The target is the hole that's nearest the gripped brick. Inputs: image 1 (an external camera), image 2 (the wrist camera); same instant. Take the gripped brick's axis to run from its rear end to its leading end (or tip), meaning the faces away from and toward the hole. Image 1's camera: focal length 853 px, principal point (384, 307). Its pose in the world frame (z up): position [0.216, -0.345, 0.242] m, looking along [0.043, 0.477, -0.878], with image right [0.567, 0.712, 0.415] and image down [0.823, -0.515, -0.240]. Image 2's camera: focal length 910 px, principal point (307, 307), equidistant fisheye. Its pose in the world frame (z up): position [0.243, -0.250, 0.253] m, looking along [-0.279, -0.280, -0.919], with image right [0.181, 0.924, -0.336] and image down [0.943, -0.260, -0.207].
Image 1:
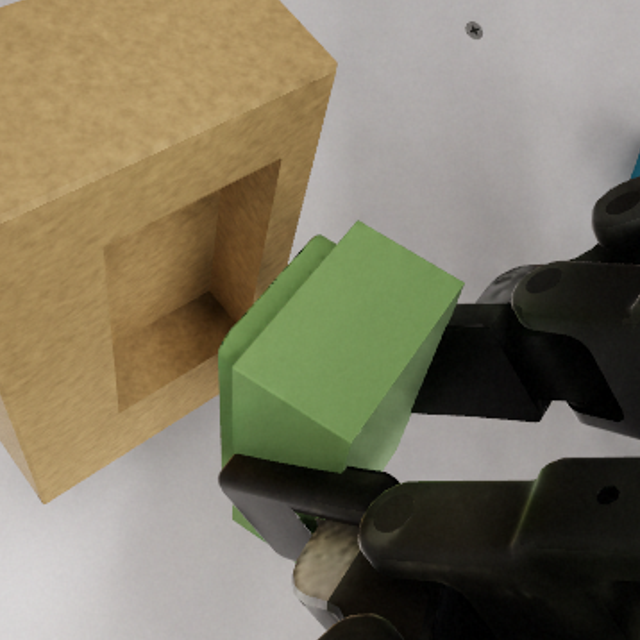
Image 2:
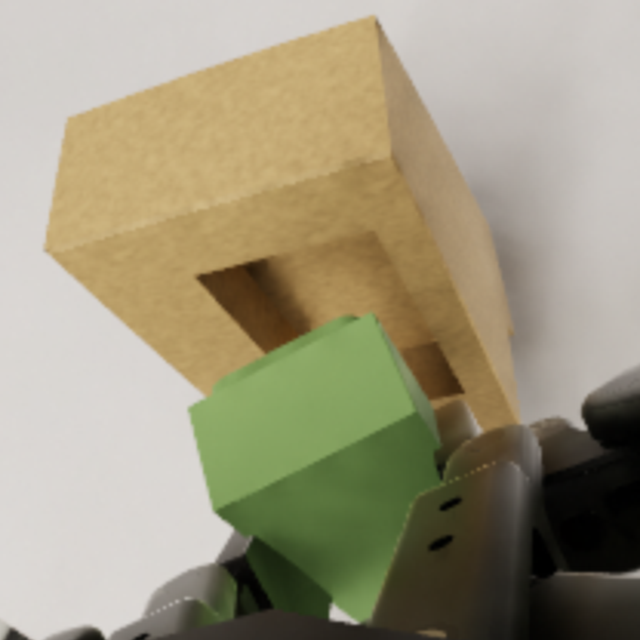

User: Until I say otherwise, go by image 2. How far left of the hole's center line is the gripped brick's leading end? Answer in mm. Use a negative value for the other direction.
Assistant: +1
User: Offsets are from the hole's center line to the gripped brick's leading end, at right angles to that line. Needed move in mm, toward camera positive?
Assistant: -5 mm
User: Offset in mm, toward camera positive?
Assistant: 5 mm
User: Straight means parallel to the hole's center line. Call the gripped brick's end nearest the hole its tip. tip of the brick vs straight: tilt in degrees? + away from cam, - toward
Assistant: +10.9°
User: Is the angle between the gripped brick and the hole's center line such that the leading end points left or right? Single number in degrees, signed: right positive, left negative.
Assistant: -14.6
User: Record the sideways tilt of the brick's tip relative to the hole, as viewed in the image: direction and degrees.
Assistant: Left, 14.6°
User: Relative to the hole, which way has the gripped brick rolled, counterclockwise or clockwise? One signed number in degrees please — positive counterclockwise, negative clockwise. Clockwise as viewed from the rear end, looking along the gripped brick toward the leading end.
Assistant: +0.9
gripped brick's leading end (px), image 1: (265, 373)
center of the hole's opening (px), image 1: (190, 301)
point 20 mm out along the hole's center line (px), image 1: (254, 382)
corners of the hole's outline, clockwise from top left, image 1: (103, 246), (282, 157), (246, 336), (119, 413)
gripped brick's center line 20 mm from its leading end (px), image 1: (360, 434)
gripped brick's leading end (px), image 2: (347, 431)
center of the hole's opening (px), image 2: (346, 342)
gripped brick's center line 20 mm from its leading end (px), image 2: (382, 524)
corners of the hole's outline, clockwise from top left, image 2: (193, 276), (373, 229), (465, 393), (326, 420)
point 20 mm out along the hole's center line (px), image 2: (351, 435)
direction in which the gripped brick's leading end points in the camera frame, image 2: [-0.27, -0.69, 0.67]
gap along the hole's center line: 21 mm
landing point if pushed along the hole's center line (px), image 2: (341, 329)
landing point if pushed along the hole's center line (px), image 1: (195, 285)
